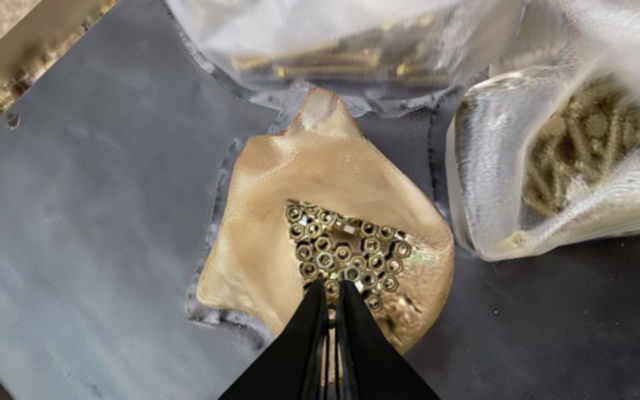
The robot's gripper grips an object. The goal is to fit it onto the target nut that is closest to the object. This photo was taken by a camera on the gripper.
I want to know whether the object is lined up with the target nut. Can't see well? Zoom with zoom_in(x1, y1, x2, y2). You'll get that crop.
zoom_in(280, 240, 380, 340)
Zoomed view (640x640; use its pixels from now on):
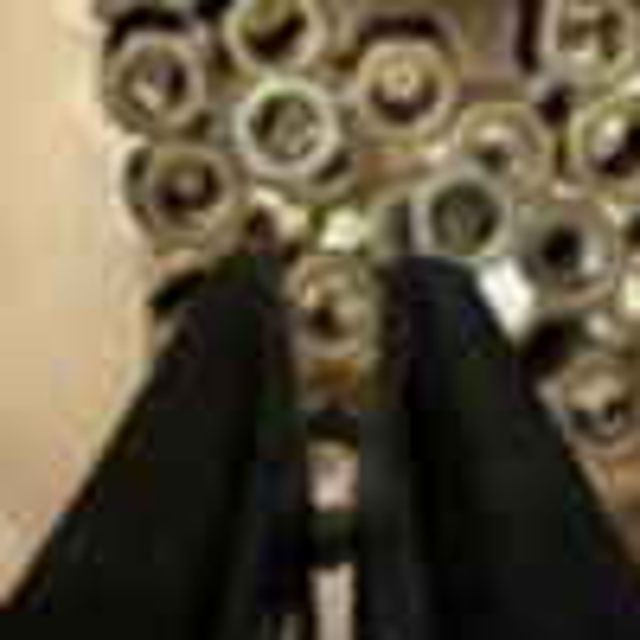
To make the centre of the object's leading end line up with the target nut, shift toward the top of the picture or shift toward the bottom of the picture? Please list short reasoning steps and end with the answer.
Leading end at [326, 465], target nut at [332, 310]
Gap along the axis ≈ 34.7 mm
Pushed straight on, it lands at [331, 342]
Its miss has a component of 32.0 px toward the bottom of the picture
Scale that way ≈ 13.81 px/mm
Offset = 32.0 / 13.81 = 2.3 mm
Final answer: Up
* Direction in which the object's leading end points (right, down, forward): [0.04, 0.04, 1.00]
